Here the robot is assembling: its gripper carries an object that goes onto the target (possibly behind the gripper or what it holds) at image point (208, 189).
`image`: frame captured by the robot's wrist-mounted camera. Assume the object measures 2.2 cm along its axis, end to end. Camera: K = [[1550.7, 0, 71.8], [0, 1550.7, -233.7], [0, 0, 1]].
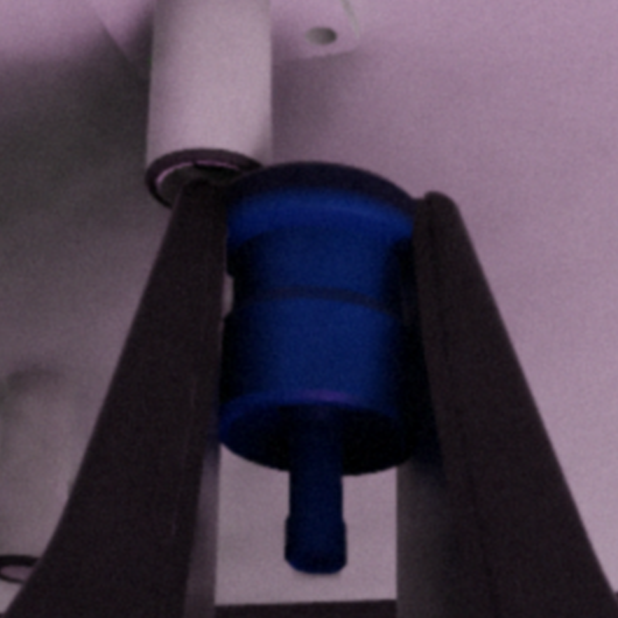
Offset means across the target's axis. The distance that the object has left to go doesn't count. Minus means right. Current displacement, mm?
-7.0 mm
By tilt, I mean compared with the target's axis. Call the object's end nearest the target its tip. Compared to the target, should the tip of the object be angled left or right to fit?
Left.
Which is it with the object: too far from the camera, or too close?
Too far from the camera, 1.6 mm.
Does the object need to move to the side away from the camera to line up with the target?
No
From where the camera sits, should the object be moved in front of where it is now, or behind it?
in front
